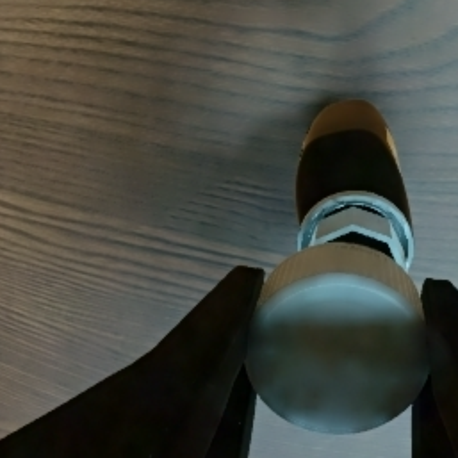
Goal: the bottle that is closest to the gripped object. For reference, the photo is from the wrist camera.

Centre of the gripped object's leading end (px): [339, 320]
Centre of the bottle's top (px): [354, 273]
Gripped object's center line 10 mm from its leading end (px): [337, 346]
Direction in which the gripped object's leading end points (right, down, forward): [0.02, -0.11, 0.99]
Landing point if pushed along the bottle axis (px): [343, 252]
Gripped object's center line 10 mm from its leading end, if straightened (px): [337, 352]
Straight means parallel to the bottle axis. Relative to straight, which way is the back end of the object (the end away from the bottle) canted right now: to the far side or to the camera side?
Camera side
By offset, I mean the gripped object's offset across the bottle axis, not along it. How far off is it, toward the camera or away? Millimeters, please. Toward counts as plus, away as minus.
+5.3 mm
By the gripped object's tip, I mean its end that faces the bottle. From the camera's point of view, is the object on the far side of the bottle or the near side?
The near side
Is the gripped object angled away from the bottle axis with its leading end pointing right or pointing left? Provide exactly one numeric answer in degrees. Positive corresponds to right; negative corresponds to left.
-0.4
